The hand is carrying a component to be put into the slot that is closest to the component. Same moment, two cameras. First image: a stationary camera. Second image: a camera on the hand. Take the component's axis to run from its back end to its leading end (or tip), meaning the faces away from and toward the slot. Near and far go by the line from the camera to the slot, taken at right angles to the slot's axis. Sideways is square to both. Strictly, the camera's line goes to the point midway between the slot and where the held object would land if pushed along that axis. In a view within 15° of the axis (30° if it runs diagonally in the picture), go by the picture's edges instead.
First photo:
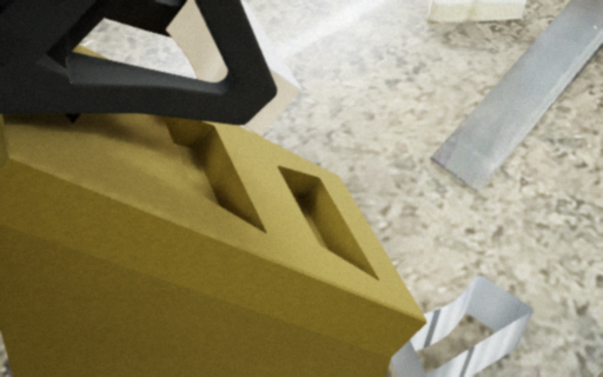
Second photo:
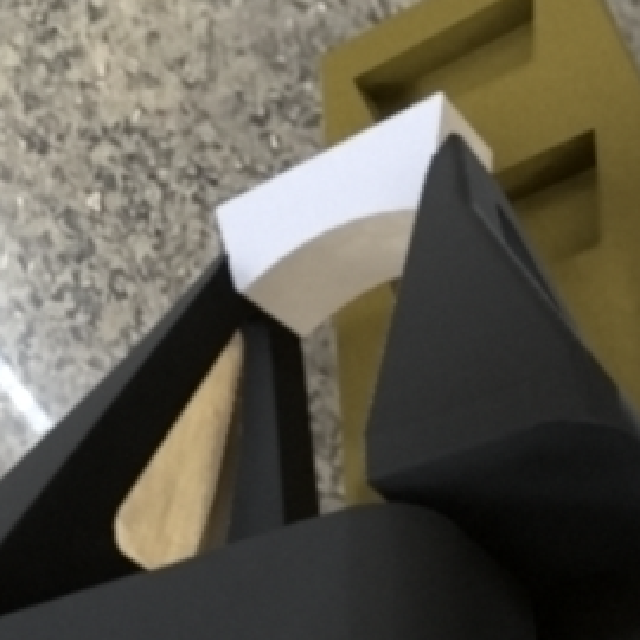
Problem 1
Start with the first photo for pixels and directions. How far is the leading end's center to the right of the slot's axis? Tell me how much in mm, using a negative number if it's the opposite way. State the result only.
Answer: -16.0

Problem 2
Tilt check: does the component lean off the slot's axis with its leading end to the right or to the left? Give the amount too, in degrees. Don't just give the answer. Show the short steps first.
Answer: Leading end at (208, 75)
10 mm back along its center line: (229, 49)
If it were straight, that would be at (230, 49)
The difference has a component of 0.4 px to the left
At about 3.52 px/mm, that's 0.4 / 3.52 = 0.1 mm
Its back end leans asin(0.1 / 10) = 1° that way, so its leading end points to the right
Answer: right, 1 degree

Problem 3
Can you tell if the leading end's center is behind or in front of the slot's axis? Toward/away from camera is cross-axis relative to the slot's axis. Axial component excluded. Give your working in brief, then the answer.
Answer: The first photo: leading end at (208, 75), slot at (208, 162)
The second photo: leading end at (383, 251), slot at (486, 230)
Let g be the gap along the axis, d the offset away from the first photo's camera, and s the offset to the right in the first photo
s ≈ -16.0 mm
In the first photo it looks 19.3 mm out along the axis: 0.93 g + 0.36 d + 0.01 s = 19.3
In the second photo it looks -16.0 mm across the axis (right is positive): -0.51 d + 0.86 s = -16.0
Solving: g = 19.2 mm, d = 4.4 mm
Answer: behind

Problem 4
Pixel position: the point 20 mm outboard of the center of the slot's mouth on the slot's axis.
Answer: (250, 112)

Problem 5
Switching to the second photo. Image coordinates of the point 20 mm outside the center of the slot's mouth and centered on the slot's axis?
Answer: (435, 175)

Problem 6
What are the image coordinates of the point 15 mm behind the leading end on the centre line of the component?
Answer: (335, 208)

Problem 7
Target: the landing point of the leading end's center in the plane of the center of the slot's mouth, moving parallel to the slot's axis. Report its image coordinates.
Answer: (436, 300)

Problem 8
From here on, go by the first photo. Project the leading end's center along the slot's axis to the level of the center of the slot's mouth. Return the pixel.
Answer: (169, 123)
